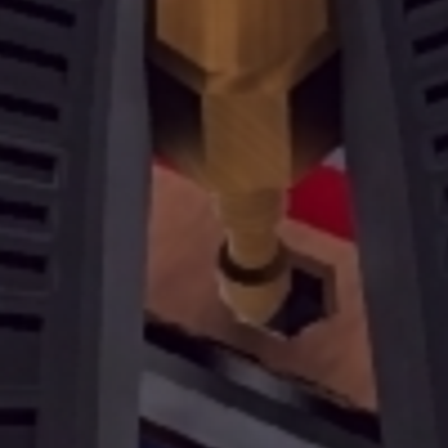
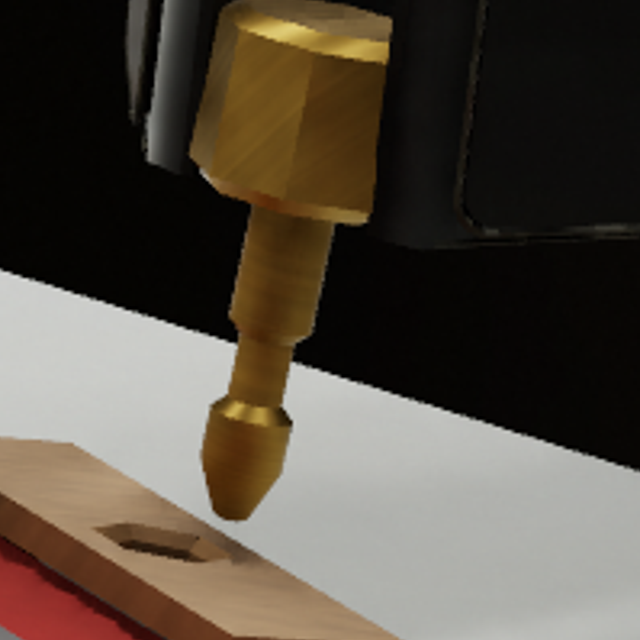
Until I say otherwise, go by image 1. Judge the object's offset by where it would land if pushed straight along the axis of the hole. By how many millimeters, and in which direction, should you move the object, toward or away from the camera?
4.1 mm away from the camera
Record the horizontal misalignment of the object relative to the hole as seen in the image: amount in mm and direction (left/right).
2.6 mm left
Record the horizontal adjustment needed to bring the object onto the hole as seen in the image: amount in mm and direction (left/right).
2.6 mm right
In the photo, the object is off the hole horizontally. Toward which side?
The left side
